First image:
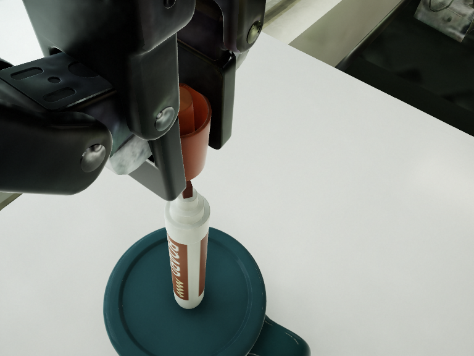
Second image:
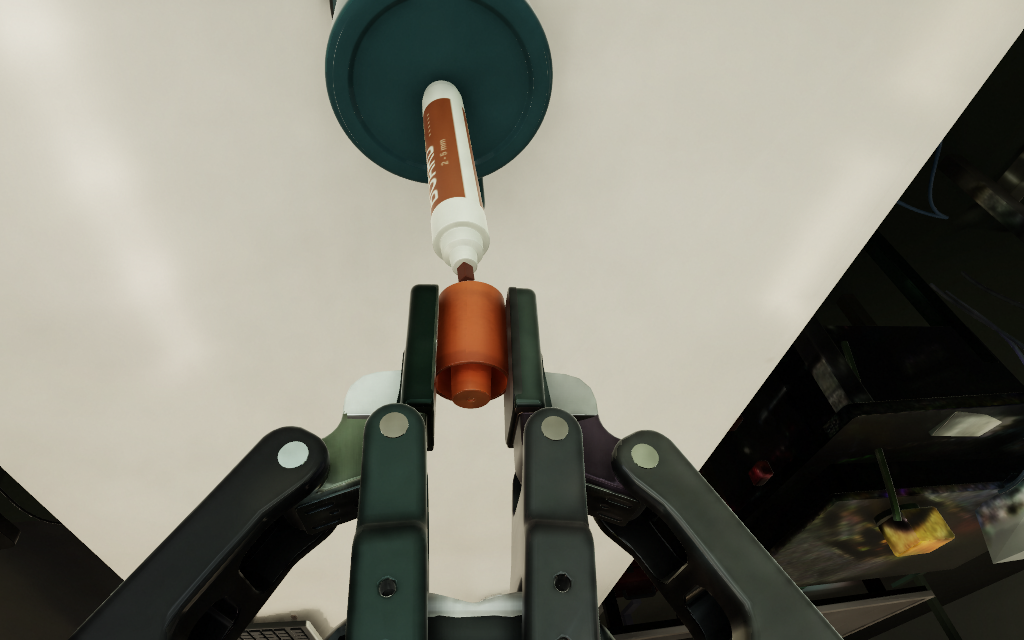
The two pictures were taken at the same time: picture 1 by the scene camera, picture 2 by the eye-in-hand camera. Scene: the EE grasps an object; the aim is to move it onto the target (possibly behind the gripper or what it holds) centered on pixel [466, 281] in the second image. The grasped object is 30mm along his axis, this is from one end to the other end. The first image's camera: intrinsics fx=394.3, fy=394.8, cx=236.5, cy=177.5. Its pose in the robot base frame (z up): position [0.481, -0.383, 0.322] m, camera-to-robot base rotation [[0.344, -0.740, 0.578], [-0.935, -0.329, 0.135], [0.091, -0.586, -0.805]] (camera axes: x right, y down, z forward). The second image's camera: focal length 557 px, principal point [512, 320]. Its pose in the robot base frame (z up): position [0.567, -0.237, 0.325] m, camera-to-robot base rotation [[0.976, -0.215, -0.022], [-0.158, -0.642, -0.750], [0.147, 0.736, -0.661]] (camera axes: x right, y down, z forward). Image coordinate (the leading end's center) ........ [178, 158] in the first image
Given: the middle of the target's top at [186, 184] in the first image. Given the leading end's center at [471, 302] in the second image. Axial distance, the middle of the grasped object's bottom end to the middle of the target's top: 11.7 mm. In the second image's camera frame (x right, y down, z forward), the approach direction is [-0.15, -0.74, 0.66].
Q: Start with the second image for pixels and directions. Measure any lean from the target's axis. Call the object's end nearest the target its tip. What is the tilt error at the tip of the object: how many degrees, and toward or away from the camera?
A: 4° toward the camera
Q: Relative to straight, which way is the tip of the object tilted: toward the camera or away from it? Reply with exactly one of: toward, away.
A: toward
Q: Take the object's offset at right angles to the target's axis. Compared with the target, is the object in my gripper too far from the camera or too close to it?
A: It's too close to the camera.
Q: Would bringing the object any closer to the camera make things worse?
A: Yes
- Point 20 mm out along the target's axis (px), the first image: [186, 147]
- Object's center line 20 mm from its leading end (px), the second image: [471, 364]
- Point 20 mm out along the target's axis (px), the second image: [473, 333]
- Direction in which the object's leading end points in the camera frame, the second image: [-0.05, -0.79, 0.61]
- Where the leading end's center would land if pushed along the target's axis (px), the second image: [467, 273]
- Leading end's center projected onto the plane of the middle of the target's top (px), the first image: [179, 179]
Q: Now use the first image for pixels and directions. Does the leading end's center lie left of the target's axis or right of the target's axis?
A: Left
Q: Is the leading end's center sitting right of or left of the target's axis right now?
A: Left
